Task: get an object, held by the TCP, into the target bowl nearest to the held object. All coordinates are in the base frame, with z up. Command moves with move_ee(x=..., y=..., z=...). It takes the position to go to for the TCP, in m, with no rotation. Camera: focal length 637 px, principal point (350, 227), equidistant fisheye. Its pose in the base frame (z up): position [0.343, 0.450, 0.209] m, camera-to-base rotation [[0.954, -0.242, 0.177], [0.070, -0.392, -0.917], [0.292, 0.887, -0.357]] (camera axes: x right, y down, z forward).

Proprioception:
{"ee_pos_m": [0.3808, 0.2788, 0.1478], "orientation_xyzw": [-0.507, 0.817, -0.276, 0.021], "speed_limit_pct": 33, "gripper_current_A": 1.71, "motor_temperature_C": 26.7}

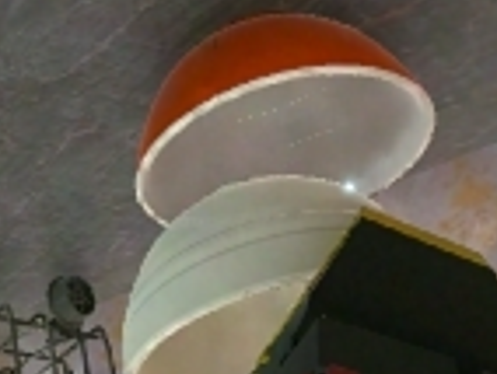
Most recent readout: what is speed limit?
33%
